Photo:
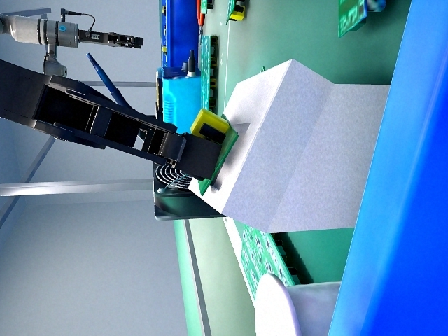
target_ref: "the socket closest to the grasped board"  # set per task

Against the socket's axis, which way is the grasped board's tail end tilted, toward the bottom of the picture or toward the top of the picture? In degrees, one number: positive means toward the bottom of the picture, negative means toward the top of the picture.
-1

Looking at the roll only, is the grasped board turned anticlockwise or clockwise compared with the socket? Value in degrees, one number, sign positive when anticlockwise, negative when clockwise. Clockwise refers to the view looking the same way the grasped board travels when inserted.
-17

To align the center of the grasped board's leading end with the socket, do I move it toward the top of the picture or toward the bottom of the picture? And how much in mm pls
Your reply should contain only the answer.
0.3 mm up

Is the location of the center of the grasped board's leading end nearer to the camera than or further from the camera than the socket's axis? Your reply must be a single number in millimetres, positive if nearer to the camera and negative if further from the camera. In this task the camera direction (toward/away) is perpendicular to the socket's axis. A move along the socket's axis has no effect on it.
+0.3

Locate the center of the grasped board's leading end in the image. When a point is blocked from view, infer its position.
[214, 151]

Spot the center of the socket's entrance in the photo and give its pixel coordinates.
[221, 154]

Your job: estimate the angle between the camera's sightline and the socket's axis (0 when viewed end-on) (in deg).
75

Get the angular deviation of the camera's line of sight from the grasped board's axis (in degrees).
75

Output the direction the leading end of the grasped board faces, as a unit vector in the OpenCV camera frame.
[0.85, 0.43, 0.30]

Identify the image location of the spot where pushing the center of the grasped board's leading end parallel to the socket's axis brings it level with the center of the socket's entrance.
[221, 155]
